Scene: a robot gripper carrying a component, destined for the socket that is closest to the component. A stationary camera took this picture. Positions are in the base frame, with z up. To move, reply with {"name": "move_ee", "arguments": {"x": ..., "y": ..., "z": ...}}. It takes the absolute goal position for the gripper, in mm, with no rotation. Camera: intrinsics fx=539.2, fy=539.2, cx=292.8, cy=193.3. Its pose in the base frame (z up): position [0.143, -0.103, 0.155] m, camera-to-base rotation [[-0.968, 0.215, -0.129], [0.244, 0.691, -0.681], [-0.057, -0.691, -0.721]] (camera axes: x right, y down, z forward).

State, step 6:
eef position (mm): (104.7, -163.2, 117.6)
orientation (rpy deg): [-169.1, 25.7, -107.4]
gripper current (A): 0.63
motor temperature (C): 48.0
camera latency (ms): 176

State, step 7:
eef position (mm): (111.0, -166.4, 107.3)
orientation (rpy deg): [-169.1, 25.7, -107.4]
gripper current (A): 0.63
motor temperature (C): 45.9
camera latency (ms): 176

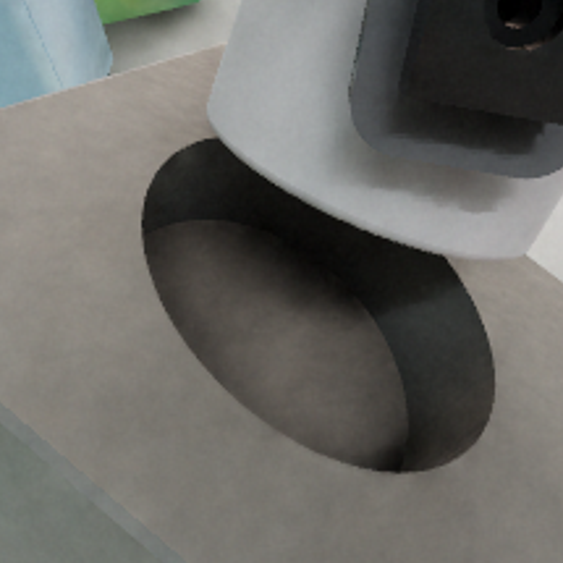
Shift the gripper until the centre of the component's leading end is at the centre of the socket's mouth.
{"name": "move_ee", "arguments": {"x": 120.4, "y": -153.1, "z": 101.7}}

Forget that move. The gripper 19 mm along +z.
{"name": "move_ee", "arguments": {"x": 111.0, "y": -166.4, "z": 126.3}}

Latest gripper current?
0.63 A

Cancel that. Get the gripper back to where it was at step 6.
{"name": "move_ee", "arguments": {"x": 104.7, "y": -163.2, "z": 117.6}}
